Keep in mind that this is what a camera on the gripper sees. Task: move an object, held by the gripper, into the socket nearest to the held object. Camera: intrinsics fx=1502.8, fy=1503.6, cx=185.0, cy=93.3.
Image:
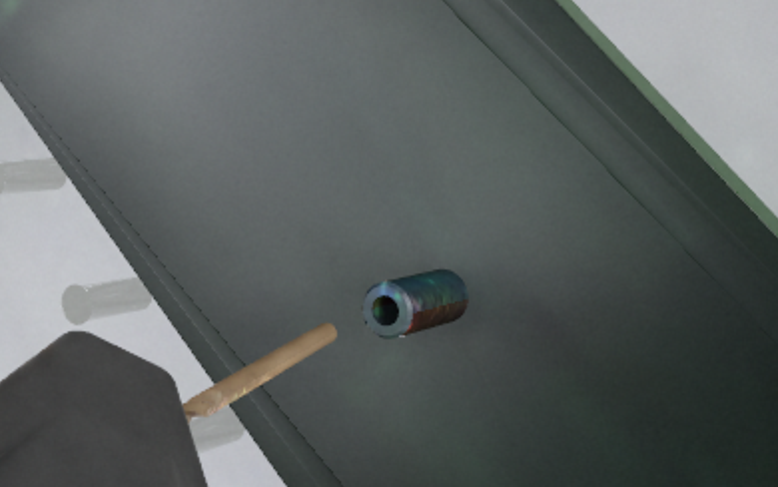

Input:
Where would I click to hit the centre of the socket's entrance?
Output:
[385, 310]
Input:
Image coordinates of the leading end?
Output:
[328, 331]
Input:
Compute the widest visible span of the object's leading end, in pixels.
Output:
21 px
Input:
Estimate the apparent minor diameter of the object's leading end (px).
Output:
18 px
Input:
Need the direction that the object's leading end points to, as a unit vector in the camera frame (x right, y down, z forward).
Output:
[0.47, -0.09, 0.88]
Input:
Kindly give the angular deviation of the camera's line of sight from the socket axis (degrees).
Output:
30 deg
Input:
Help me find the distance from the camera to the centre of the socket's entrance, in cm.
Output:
17.2 cm
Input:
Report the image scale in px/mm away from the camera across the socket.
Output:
7.8
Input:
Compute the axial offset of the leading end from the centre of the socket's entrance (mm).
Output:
4.9 mm
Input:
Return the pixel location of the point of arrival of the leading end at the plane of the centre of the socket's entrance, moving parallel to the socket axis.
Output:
[350, 326]
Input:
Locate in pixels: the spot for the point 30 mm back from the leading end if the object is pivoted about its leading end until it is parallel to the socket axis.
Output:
[166, 374]
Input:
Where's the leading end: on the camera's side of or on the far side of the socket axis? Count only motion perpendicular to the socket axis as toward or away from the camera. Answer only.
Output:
Far side
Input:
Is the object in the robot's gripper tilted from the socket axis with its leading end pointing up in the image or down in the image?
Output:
Up
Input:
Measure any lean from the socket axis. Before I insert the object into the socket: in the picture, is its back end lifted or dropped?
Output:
Dropped
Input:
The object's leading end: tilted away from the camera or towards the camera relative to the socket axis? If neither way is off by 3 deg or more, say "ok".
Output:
Away
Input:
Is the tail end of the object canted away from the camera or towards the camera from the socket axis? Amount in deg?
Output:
Towards, 6 deg
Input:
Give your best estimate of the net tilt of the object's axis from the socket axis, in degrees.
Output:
9 deg
